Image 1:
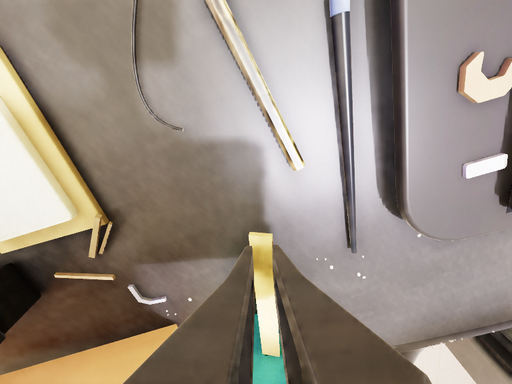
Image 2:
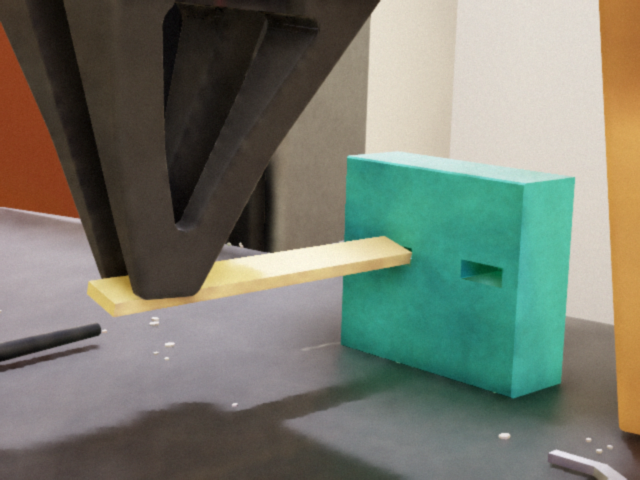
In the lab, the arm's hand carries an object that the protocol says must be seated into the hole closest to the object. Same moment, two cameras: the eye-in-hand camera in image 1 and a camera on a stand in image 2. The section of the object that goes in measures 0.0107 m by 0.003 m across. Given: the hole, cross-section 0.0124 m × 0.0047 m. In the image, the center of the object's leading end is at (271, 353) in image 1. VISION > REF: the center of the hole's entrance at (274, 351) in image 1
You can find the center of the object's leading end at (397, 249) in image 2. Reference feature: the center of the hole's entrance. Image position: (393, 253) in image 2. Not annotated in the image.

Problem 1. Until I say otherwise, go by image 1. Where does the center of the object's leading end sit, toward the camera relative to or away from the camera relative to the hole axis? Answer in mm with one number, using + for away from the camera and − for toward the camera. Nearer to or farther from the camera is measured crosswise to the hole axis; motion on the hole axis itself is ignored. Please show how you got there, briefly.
Image 1: leading end at (271, 353), hole at (274, 351)
Image 2: leading end at (397, 249), hole at (393, 253)
Let g be the gap along the axis, d the offset away from image 1's camera, and s the offset to the right in image 1
s ≈ -2.0 mm
In image 1 it looks -1.0 mm out along the axis: 0.53 g + 0.85 d + 0.01 s = -1.0
In image 2 it looks -0.8 mm across the axis (down is positive): 0.95 d - 0.31 s = -0.8
Solving: g = 0.5 mm, d = -1.5 mm
Final answer: -1.5
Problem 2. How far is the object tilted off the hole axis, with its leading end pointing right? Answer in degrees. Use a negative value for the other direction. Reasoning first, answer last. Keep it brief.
Leading end at (271, 353)
50 mm back along its center line: (266, 293)
If it were straight, that would be at (265, 293)
The difference has a component of 1.4 px right
At about 1.88 px/mm, that's 1.4 / 1.88 = 0.7 mm
Its tail end leans asin(0.7 / 50) = 1° that way, so its leading end points left
Final answer: -1
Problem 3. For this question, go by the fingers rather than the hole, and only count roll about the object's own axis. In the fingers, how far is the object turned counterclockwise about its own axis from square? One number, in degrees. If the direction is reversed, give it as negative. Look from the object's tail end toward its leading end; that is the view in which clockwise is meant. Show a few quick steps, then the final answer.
Across its leading end, its midline runs from (262, 352) to (279, 354)
Square in the fingers, that would run from (262, 353) to (279, 352)
So it's rolled about 11° clockwise
Final answer: -11
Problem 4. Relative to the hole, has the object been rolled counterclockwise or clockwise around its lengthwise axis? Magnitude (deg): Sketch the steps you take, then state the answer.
Across its leading end, its midline runs from (262, 352) to (279, 354)
Matched to the hole, that would run from (262, 354) to (279, 352)
So it's rolled about 14° clockwise
Final answer: 14° clockwise
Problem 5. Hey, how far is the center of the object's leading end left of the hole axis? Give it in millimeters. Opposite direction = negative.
+2.0
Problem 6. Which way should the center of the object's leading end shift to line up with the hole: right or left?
right
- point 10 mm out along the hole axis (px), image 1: (273, 340)
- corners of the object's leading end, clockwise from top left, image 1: (263, 349), (279, 351), (279, 356), (262, 354)
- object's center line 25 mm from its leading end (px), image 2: (324, 261)
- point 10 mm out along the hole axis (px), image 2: (365, 258)
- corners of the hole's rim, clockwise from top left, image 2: (375, 240), (411, 248), (411, 267), (375, 258)
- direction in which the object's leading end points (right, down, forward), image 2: [0.73, -0.11, 0.67]
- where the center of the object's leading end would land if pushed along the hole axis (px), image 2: (399, 249)
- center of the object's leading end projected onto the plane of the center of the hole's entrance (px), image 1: (271, 353)
